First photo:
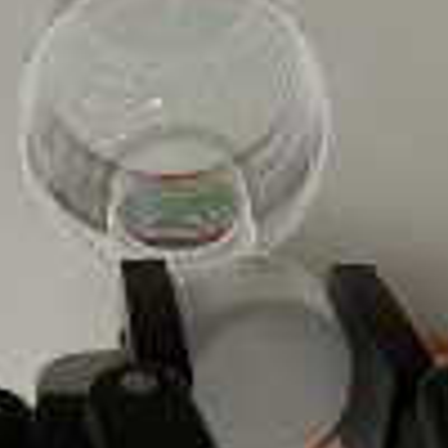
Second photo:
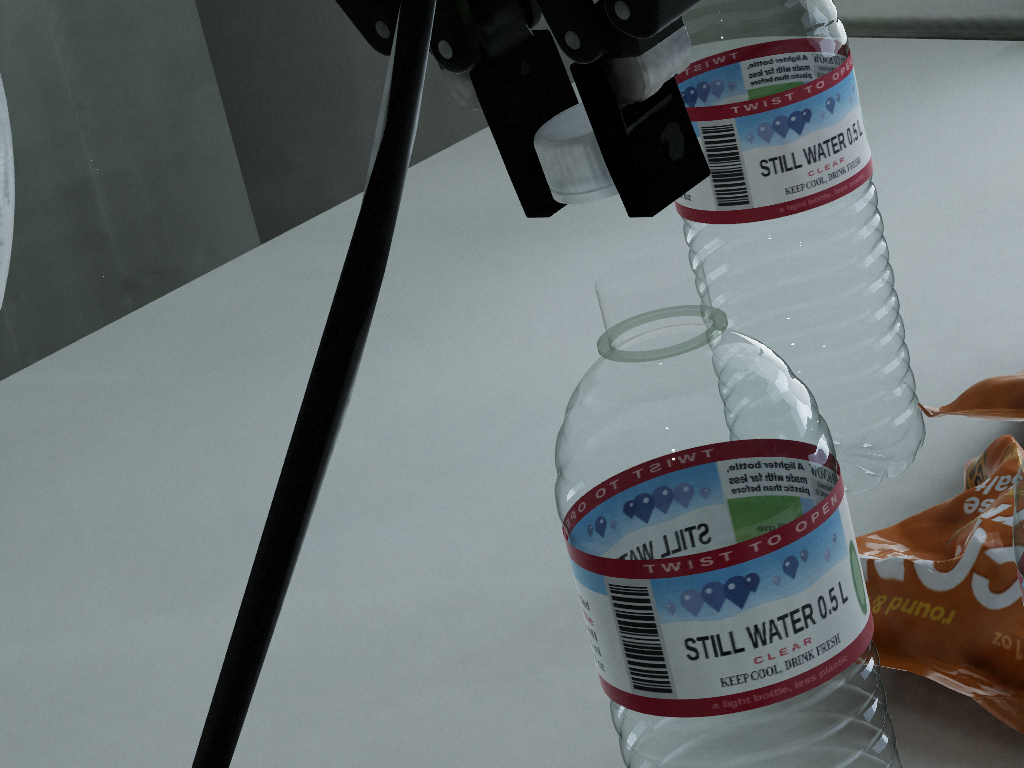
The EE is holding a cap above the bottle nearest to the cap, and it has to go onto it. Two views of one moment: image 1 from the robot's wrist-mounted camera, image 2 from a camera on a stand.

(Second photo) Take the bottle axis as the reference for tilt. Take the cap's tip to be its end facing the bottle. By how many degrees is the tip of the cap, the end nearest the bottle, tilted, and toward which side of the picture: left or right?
7° to the right
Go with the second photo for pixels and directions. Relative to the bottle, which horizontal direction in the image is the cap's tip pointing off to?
Right
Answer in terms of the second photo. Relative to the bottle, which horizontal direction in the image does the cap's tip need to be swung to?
Left
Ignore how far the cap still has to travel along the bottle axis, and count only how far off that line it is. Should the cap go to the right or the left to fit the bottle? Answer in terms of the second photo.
It should go to the right.
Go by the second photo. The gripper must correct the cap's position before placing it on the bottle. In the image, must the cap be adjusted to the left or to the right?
To the right
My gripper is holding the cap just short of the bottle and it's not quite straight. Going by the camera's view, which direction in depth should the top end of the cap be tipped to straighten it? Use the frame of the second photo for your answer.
Away from the camera
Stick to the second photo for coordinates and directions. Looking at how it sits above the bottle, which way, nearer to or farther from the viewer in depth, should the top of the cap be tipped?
Away from the viewer
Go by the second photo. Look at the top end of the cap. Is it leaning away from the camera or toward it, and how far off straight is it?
Toward the camera, 2 degrees
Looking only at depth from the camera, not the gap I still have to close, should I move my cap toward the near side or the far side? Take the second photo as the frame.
Toward the near side.
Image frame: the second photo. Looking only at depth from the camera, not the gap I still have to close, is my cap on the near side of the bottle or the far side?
It's on the far side.
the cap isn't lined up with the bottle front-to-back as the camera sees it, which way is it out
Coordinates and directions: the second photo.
back, away from the camera
